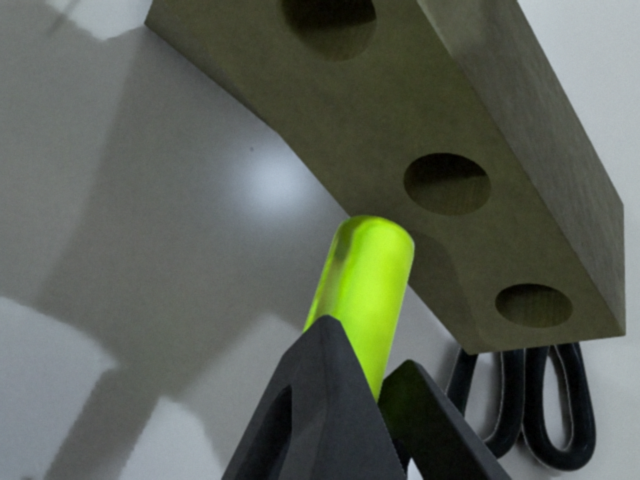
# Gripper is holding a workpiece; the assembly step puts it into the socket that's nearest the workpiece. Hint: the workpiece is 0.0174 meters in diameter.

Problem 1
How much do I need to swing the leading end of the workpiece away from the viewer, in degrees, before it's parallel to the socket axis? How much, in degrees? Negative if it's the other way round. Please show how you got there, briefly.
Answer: Leading end at (376, 236)
20 mm back along its center line: (352, 318)
If it were straight, that would be at (354, 312)
The difference has a component of 6.8 px away from the viewer
At about 2.71 px/mm, that's 6.8 / 2.71 = 2.5 mm
Its back end leans asin(2.5 / 20) = 7° that way, so its leading end points toward the viewer
Answer: 7
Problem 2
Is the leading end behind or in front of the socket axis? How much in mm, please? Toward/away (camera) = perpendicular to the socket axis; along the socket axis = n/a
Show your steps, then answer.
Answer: Leading end at (376, 236), socket at (446, 185)
Gap along the axis ≈ 11.4 mm
Pushed straight in, it lands at (387, 198)
Its miss has a component of 26.5 px away from the viewer
Scale that way ≈ 3.17 px/mm
Offset = 26.5 / 3.17 = 8.4 mm
Answer: behind, 8.4 mm
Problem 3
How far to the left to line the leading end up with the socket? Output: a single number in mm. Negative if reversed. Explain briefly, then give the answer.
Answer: Leading end at (376, 236), socket at (446, 185)
Gap along the axis ≈ 11.4 mm
Pushed straight in, it lands at (387, 198)
Its miss has a component of 54.1 px to the left
Scale that way ≈ 4.59 px/mm
Offset = 54.1 / 4.59 = 11.8 mm
Answer: -11.8
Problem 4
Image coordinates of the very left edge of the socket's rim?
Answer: (403, 175)
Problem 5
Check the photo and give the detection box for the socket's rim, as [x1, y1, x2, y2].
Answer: [403, 152, 491, 215]
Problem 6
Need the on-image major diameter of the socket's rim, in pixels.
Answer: 89 px
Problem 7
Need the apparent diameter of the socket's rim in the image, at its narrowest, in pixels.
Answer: 62 px
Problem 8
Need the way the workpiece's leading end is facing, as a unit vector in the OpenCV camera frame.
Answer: [0.28, -0.82, 0.50]
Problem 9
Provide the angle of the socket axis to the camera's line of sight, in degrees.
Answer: 45°
